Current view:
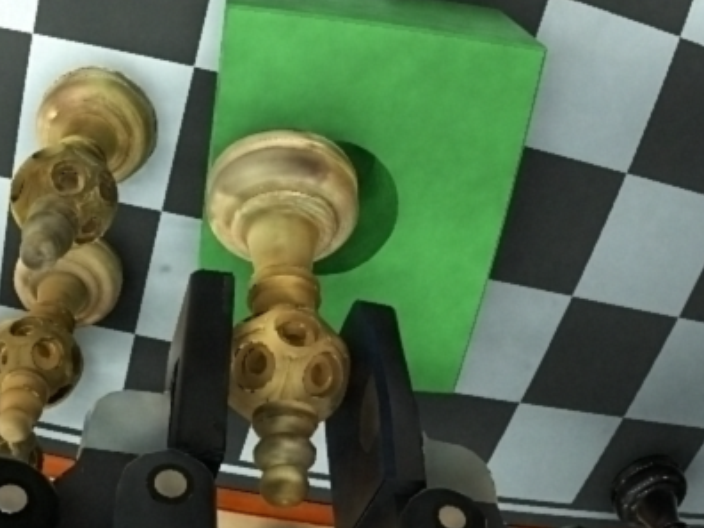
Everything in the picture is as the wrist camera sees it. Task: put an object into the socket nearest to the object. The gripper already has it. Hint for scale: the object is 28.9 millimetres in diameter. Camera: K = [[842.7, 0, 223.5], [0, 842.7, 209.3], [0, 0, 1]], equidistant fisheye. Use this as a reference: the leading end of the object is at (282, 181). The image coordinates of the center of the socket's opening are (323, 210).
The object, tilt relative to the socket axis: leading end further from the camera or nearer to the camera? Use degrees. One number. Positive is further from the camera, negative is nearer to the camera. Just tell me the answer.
-19

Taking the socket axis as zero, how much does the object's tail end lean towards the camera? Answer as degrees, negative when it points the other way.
-19

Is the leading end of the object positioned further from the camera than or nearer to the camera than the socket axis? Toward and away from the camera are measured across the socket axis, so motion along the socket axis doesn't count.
nearer

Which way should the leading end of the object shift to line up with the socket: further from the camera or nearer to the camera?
further

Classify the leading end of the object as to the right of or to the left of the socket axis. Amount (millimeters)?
7.2 mm left

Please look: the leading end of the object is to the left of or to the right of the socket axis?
left

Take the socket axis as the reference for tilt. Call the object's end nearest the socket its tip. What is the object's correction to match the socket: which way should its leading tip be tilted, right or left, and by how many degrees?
Left, 4 degrees

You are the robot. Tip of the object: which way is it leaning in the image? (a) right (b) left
a

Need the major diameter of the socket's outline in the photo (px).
151

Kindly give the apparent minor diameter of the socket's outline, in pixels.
135

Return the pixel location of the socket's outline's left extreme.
(248, 222)

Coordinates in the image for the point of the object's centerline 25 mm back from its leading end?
(285, 281)

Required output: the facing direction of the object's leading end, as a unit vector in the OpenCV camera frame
[0.03, -0.71, 0.70]

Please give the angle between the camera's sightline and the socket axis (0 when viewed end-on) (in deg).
27

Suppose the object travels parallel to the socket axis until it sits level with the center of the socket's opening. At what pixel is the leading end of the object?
(280, 164)

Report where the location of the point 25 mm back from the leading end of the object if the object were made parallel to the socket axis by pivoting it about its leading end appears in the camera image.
(289, 242)
